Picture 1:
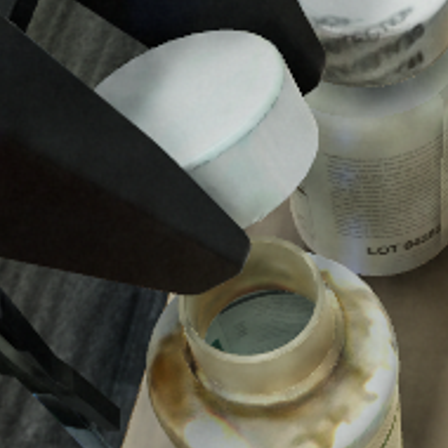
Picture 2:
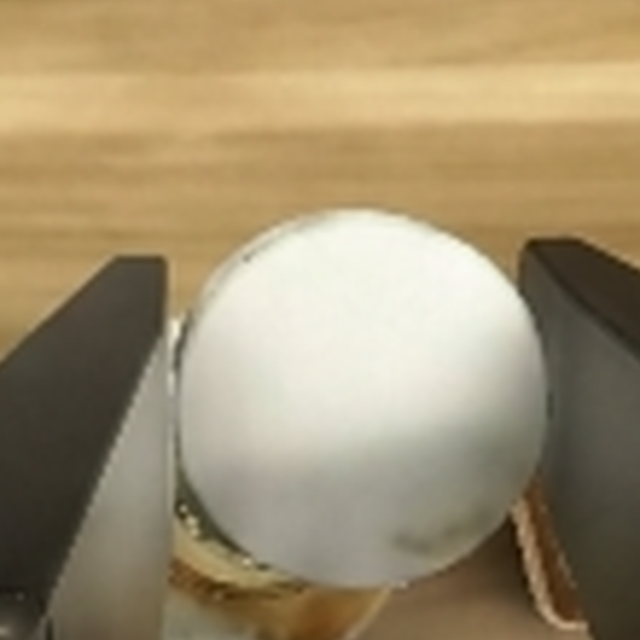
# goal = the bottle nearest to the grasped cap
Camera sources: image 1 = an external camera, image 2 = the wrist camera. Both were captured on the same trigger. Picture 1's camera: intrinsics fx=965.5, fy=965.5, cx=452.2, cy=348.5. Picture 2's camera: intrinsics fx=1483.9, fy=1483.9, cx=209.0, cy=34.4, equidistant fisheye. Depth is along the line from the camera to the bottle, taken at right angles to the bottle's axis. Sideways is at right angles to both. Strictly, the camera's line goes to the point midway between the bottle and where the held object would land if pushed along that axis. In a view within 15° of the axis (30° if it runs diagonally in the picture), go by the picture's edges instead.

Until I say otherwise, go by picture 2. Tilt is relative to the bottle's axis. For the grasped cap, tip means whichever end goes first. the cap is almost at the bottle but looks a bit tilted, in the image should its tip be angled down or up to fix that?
its tip should be angled down.
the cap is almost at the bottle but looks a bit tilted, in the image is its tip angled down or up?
its tip is angled up.
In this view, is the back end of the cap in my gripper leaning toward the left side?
Yes
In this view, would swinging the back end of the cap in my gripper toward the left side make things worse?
Yes
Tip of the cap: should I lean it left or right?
Left.
